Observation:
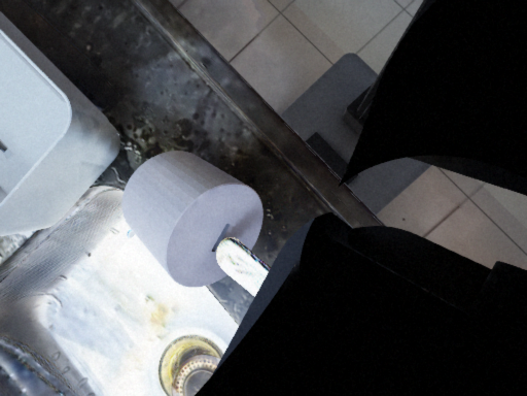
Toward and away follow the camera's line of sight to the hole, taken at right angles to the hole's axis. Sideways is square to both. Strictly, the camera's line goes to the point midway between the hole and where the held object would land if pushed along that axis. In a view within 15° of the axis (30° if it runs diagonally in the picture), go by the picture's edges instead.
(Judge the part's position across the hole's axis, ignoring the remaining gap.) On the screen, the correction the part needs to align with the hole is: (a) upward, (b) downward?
(a) upward
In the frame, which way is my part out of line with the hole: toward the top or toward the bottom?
bottom
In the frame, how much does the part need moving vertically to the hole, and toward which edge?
4 mm, toward the top edge
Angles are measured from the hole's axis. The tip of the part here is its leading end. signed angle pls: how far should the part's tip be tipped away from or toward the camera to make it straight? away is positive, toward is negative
-5.2°
